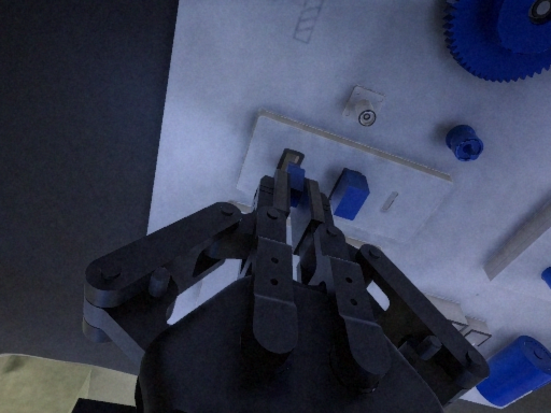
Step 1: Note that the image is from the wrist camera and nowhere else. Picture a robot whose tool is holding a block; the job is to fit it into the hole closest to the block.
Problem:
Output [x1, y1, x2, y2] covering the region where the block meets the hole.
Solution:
[220, 140, 330, 250]
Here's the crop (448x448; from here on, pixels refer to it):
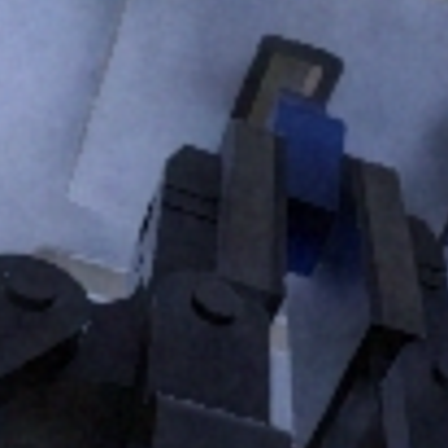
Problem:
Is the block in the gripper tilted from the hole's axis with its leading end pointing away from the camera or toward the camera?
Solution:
away
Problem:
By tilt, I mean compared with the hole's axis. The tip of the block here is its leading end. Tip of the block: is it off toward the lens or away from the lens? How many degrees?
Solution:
Away from the lens, 9.6°
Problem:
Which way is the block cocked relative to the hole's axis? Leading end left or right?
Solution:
left
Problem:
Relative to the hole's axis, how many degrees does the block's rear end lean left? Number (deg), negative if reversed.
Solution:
-4.9
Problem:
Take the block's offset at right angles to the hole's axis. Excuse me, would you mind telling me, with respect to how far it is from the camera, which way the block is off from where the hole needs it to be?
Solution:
Too far from the camera
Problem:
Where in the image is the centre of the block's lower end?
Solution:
[280, 152]
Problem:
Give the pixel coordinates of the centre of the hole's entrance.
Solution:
[276, 117]
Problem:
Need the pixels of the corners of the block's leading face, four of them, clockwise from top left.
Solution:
[280, 86], [325, 100], [280, 216], [236, 203]
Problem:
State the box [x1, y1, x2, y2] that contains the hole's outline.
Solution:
[229, 51, 325, 180]
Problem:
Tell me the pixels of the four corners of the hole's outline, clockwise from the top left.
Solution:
[274, 51], [325, 68], [277, 180], [229, 164]
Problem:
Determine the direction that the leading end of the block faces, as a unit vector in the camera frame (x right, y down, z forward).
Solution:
[-0.02, -0.46, 0.89]
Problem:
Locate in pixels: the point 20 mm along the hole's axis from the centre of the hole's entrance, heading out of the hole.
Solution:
[268, 196]
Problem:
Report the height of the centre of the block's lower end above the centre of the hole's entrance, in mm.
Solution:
4.6
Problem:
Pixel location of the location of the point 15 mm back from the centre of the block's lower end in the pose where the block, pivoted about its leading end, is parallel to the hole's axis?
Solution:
[274, 213]
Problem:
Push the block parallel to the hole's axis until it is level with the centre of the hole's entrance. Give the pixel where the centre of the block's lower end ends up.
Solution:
[281, 135]
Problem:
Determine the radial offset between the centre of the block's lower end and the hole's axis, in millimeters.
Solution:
3.0
